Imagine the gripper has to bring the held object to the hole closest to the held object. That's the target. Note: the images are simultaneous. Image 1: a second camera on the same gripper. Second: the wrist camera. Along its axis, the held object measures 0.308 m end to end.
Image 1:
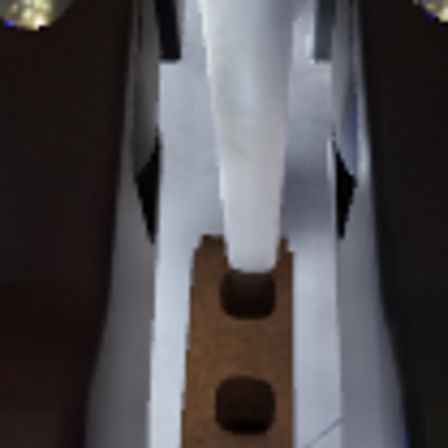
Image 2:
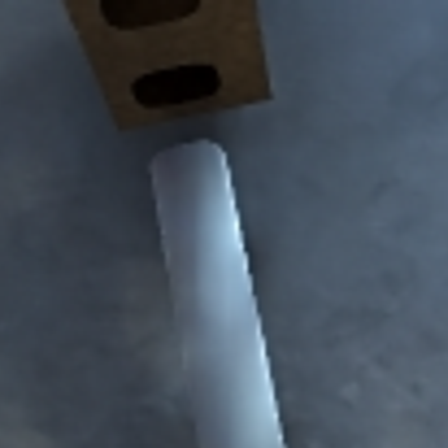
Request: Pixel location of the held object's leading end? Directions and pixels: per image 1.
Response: [252, 252]
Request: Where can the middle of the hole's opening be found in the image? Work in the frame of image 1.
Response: [248, 293]
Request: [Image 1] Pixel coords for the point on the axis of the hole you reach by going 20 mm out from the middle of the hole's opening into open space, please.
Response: [249, 256]
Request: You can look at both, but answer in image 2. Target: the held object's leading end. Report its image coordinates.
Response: [186, 157]
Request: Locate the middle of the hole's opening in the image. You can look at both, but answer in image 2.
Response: [176, 86]
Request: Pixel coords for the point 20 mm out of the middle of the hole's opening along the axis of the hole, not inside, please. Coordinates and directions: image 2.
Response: [196, 197]
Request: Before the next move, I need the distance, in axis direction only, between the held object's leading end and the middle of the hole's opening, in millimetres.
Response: 10.2 mm
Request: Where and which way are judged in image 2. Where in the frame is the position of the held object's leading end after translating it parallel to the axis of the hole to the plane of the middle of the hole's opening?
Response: [177, 103]
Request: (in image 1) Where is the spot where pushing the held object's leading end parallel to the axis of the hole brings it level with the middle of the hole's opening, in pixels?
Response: [251, 271]
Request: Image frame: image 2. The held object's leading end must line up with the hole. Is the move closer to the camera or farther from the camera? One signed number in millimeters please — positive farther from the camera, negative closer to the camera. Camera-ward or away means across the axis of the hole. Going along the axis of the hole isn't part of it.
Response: -5.3
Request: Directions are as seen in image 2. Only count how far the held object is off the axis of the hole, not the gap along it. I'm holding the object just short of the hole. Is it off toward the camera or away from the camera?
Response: It's off away from the camera.
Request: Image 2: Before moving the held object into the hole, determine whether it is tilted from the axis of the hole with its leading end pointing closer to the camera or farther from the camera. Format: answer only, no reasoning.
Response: farther
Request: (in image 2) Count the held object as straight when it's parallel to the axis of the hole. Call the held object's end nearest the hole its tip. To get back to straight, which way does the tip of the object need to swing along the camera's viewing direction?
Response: Toward the camera
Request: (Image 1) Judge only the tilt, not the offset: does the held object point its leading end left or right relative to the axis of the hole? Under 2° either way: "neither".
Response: neither
